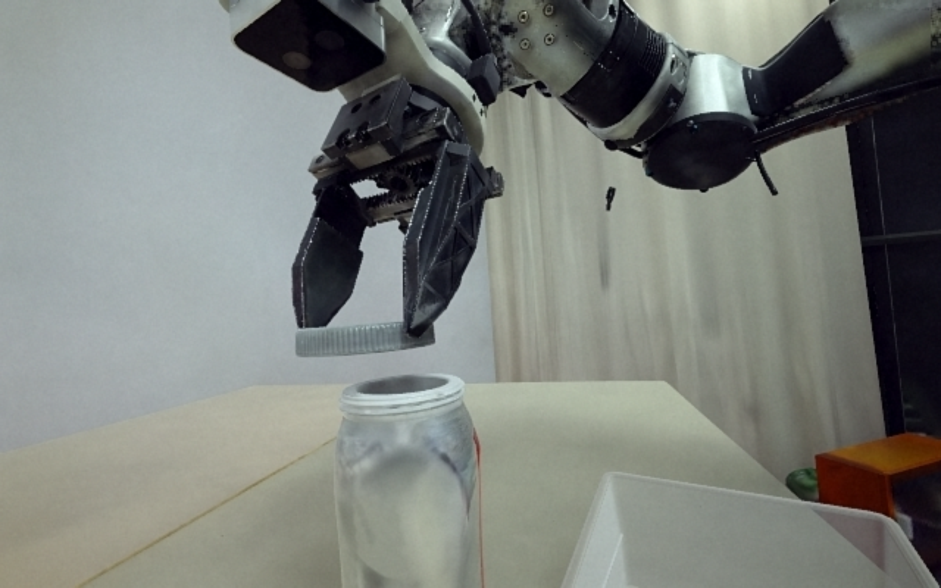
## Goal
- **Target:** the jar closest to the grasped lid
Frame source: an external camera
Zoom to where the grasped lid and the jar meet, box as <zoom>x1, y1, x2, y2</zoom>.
<zoom>140, 130, 510, 500</zoom>
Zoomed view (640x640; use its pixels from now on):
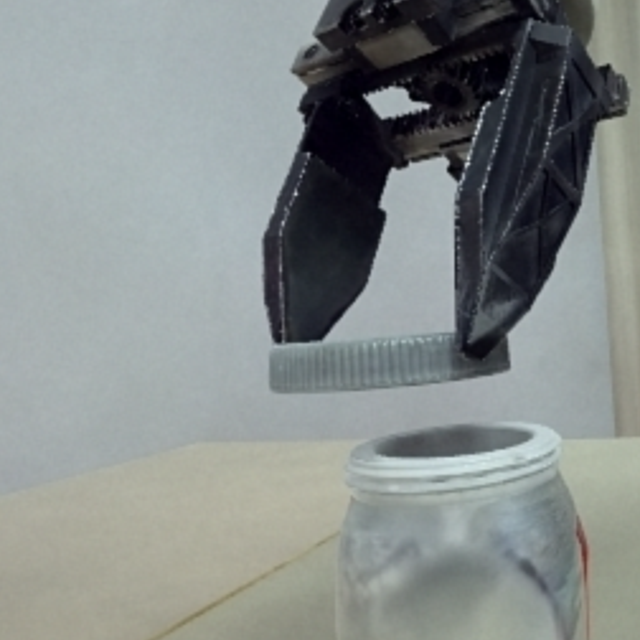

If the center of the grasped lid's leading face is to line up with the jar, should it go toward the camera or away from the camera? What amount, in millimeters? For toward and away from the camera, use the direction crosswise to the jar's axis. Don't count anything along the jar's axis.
Hard to tell from this view: probably between 10 mm toward and 3 mm away. I'd look again from closer, or from another side.

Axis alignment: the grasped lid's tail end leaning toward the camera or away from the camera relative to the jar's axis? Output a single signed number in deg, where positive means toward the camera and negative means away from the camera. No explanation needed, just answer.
-1

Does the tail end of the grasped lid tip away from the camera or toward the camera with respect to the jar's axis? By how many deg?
away, 1°

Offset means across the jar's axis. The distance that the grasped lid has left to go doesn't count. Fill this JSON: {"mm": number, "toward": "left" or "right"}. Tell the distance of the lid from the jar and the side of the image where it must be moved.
{"mm": 12, "toward": "right"}

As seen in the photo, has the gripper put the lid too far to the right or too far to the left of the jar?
It has put it too far to the left.

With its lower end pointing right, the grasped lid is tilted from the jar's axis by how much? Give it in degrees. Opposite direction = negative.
0
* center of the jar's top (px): (456, 439)
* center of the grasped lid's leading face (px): (395, 379)
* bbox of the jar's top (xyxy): [348, 421, 558, 463]
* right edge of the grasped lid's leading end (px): (510, 369)
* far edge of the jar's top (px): (451, 423)
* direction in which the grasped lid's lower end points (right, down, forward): [0.08, 1.00, -0.06]
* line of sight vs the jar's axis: 80°
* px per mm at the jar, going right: 4.7
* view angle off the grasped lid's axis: 87°
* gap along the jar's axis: 13 mm
